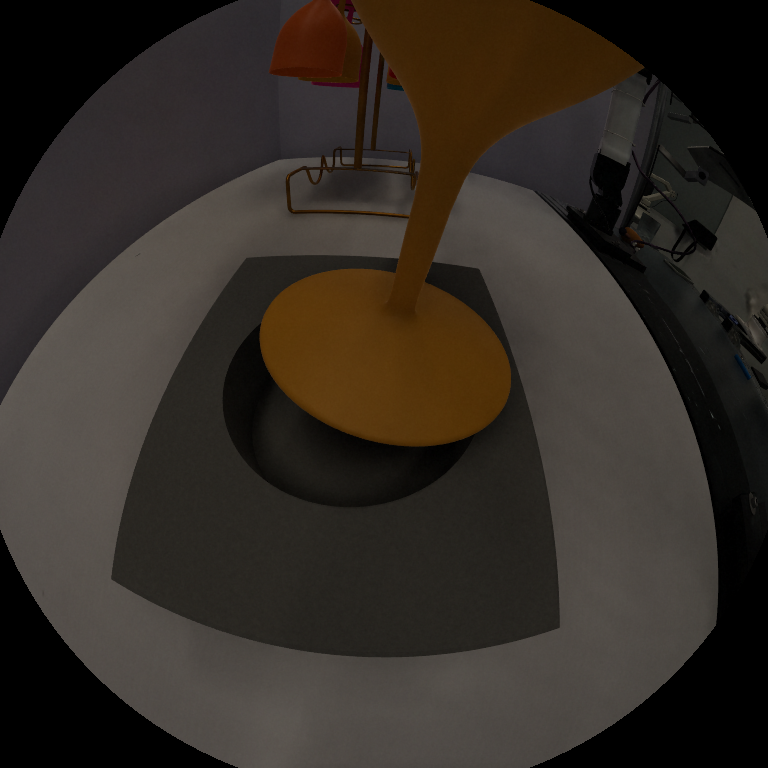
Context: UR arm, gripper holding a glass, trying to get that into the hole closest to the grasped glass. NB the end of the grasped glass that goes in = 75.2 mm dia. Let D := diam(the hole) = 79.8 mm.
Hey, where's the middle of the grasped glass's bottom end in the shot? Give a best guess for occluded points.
(393, 332)

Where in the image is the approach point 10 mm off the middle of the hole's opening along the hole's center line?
(350, 346)

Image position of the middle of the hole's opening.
(351, 369)

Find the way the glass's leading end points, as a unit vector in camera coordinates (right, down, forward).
[-0.21, 0.66, 0.72]

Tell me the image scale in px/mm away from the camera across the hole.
2.6

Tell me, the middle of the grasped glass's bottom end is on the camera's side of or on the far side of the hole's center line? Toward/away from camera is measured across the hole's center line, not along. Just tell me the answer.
far side

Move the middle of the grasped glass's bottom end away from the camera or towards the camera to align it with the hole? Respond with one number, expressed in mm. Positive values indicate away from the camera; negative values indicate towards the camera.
-7.8

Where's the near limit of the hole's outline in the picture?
(339, 506)

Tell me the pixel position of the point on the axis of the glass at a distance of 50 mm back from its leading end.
(447, 157)

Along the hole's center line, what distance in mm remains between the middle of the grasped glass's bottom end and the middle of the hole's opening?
8.6 mm

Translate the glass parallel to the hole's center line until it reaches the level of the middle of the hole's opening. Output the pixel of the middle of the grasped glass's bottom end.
(390, 352)

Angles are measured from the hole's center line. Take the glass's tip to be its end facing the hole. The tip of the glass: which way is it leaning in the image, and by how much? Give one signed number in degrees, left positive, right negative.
8°

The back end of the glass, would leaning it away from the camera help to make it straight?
No

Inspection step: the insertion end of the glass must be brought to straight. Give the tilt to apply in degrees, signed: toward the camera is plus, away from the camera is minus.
-6°
